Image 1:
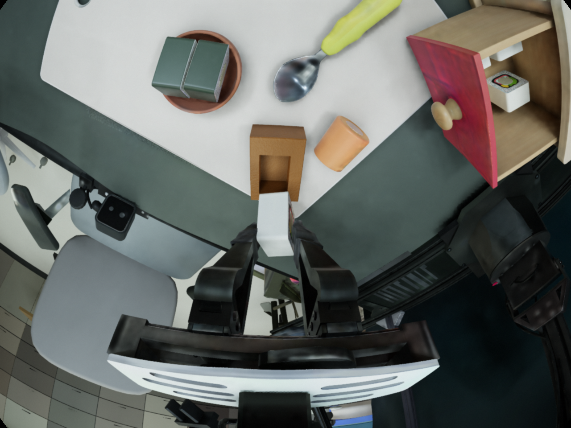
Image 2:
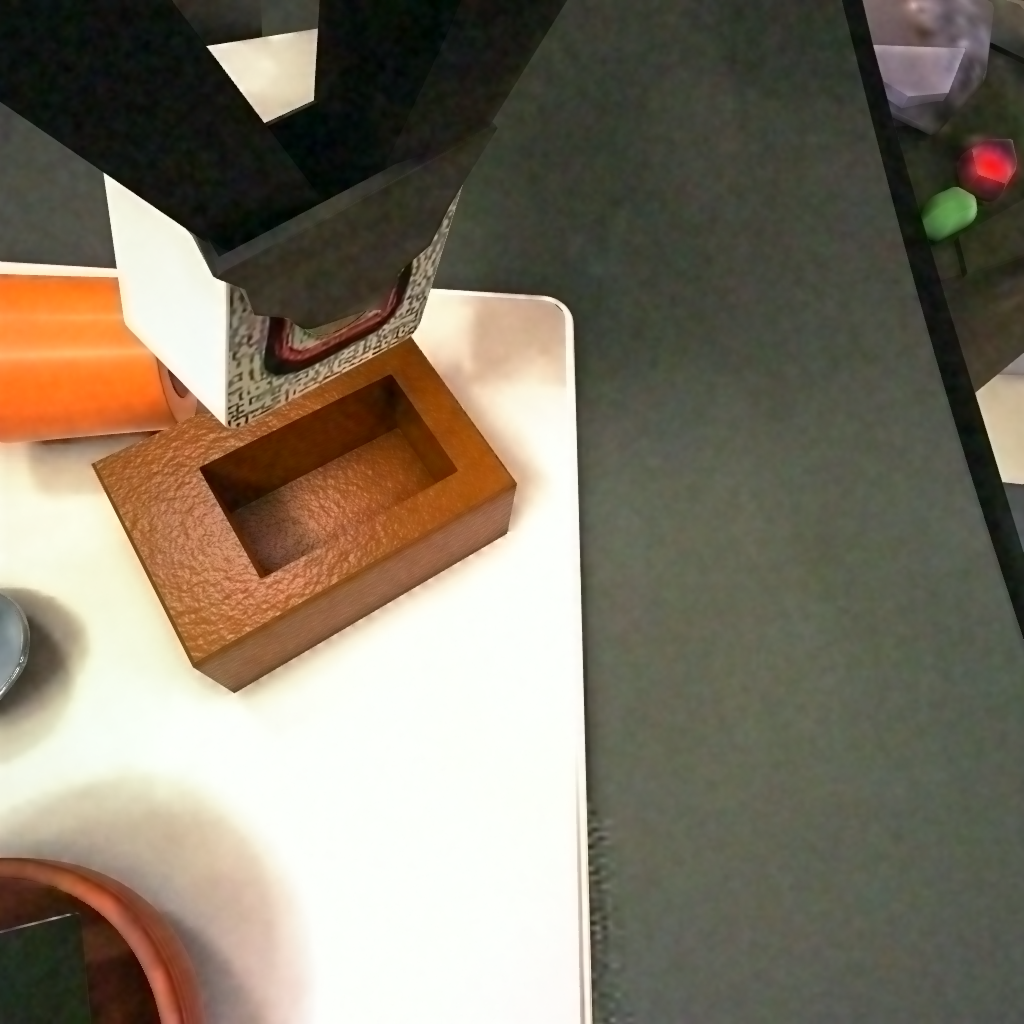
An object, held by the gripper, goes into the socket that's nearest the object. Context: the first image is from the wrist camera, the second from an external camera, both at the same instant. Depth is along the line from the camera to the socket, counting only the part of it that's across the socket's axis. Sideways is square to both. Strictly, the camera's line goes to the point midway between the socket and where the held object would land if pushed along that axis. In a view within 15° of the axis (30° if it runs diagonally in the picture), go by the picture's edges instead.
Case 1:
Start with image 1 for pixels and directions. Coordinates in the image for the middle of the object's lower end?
(278, 204)
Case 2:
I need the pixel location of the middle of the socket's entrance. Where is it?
(274, 175)
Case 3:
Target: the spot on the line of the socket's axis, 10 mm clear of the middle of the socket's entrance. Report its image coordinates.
(273, 182)
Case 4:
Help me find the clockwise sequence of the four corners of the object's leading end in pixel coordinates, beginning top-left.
(259, 192), (288, 189), (294, 214), (269, 216)
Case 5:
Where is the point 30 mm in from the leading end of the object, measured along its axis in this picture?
(277, 239)
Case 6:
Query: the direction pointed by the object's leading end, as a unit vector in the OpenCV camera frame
[0.01, -0.87, 0.49]
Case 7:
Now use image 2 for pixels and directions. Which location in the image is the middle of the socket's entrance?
(330, 469)
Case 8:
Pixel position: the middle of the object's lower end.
(283, 334)
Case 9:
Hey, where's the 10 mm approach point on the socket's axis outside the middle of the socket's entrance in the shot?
(322, 444)
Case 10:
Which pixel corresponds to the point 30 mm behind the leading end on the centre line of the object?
(302, 154)
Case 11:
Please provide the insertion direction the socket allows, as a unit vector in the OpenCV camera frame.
[-0.08, 0.40, 0.91]
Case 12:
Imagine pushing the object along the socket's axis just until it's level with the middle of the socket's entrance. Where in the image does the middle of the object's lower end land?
(323, 453)
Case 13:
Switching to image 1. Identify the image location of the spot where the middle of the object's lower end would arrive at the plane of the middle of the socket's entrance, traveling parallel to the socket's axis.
(278, 176)
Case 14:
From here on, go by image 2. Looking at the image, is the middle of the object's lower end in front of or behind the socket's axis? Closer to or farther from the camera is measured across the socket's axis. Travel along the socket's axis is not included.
Behind
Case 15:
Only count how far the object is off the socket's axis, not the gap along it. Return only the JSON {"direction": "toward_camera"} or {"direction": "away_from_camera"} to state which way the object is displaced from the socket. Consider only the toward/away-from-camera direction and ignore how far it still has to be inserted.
{"direction": "away_from_camera"}
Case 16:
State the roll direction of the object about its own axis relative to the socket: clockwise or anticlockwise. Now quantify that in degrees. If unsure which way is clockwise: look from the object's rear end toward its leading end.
Anticlockwise, 13.4°
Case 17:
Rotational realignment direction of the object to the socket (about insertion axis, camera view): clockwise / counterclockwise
clockwise
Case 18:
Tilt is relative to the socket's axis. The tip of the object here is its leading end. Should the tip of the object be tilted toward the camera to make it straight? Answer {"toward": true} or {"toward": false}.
{"toward": false}
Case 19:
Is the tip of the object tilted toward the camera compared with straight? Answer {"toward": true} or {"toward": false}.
{"toward": true}
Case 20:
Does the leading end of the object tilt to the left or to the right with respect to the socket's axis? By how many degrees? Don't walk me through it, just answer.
Left, 16.8°
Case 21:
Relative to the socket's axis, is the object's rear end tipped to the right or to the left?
Right
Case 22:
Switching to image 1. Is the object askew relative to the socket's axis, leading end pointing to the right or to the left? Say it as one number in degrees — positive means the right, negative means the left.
+1.0
